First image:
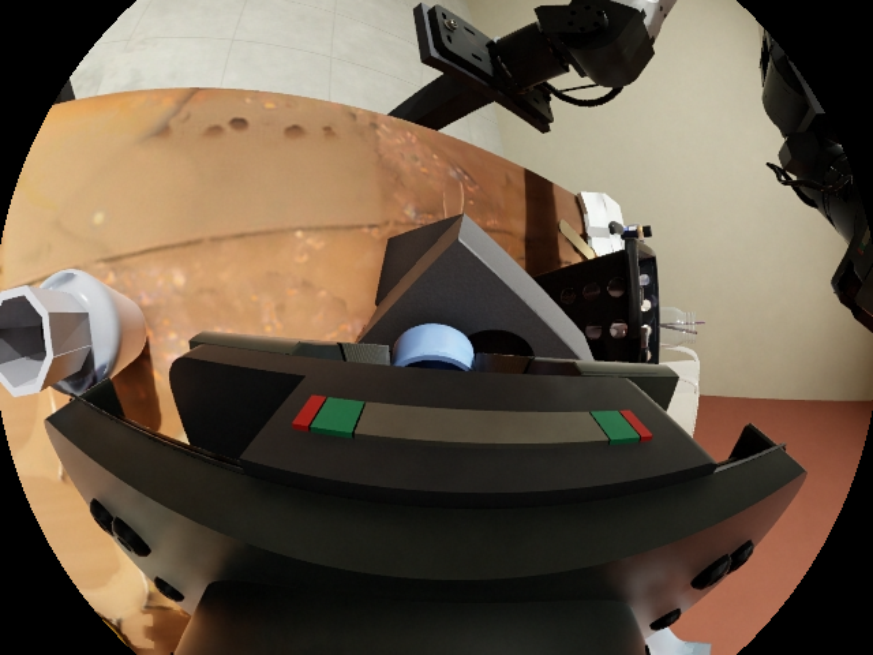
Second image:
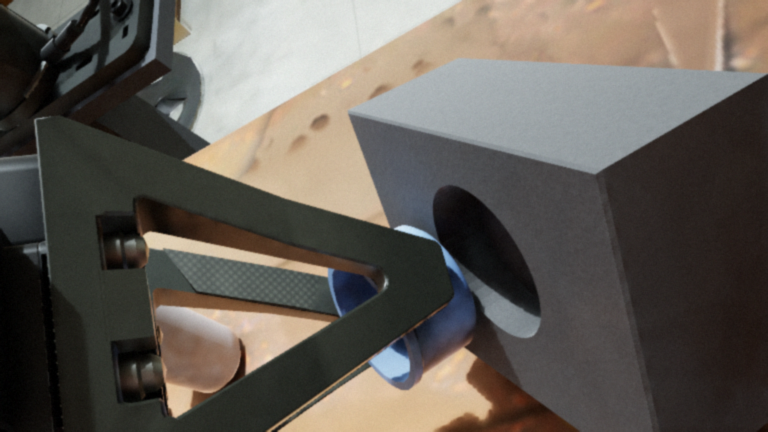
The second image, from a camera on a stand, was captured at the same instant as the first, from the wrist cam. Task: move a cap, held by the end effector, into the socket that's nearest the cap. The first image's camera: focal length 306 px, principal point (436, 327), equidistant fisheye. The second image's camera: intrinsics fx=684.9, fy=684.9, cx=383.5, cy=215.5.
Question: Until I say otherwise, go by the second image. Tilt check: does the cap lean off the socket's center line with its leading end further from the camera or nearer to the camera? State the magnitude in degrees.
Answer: 7° further

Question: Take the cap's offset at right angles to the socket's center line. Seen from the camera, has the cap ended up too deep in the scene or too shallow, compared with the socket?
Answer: Too deep
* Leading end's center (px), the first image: (433, 353)
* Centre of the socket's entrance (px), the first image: (493, 364)
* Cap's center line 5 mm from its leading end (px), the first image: (432, 362)
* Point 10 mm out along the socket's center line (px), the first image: (493, 381)
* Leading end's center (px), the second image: (436, 282)
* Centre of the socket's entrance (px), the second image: (482, 262)
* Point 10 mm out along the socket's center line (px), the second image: (443, 285)
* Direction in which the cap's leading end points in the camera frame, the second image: [0.80, -0.42, 0.42]
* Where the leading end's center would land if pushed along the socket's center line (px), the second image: (444, 277)
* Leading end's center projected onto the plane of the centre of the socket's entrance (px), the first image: (434, 350)
